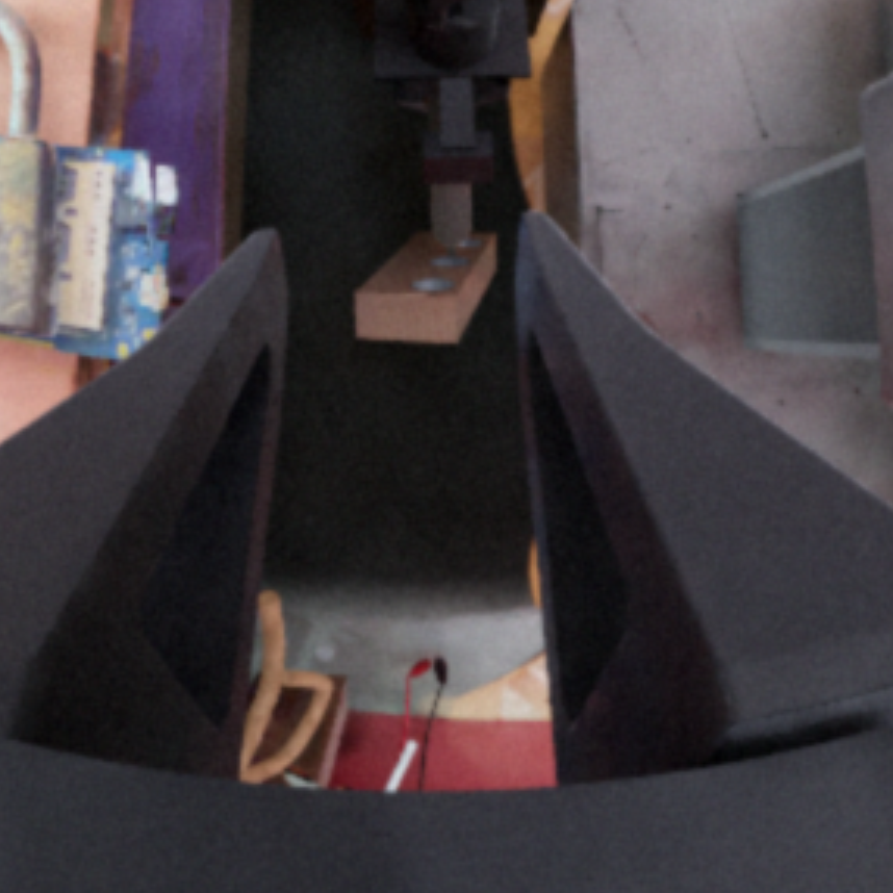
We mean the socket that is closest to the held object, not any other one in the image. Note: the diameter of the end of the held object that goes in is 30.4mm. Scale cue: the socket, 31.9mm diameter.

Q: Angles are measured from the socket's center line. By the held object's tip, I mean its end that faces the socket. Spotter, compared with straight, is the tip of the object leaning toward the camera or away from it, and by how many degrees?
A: Away from the camera, 20°
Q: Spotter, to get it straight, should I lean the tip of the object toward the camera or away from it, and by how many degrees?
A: Toward the camera, 20°
